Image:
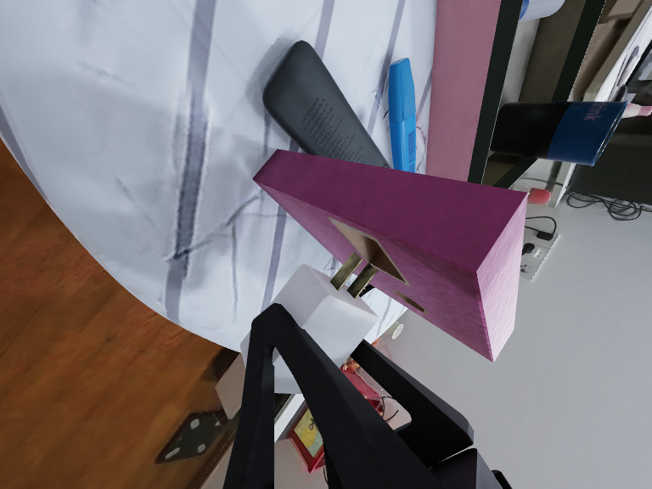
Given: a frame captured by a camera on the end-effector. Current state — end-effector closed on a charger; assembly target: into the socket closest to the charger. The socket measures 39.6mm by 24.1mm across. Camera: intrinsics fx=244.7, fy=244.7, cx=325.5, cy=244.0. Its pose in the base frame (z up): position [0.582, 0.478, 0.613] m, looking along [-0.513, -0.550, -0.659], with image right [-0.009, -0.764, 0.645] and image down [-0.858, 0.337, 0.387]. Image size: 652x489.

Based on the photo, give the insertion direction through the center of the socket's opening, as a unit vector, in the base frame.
[0.61, -0.79, 0.00]
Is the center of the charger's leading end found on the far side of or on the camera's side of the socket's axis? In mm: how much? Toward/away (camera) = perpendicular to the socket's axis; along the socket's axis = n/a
Unclear from this view: somewhere between 5.0 mm to the camera's side and 5.0 mm to the far side. I'd look again from closer, or from another side.
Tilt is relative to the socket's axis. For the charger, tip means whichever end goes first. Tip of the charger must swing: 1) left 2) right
1
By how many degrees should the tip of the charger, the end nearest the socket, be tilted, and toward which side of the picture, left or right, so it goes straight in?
2° to the left
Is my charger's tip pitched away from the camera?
No.
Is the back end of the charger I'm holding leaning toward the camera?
No.
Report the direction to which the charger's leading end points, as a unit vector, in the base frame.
[0.72, -0.68, 0.14]
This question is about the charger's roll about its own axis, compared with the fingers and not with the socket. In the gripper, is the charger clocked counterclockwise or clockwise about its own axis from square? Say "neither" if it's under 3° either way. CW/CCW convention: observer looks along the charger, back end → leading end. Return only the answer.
counterclockwise
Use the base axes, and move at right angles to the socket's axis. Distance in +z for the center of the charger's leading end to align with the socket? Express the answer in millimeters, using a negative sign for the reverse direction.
-1.3
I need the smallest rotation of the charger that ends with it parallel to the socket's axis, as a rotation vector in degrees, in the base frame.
[7, 5, -9]
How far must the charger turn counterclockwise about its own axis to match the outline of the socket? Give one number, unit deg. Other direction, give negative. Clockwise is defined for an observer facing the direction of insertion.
-5
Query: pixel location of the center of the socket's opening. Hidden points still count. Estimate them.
(371, 253)
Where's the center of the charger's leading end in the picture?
(366, 261)
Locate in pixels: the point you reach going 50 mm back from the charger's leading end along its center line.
(298, 347)
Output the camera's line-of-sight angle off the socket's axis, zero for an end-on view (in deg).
78°
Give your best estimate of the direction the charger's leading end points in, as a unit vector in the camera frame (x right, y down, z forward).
[0.61, -0.79, -0.09]
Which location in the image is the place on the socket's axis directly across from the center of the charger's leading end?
(365, 261)
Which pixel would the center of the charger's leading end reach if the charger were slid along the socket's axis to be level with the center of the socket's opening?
(372, 253)
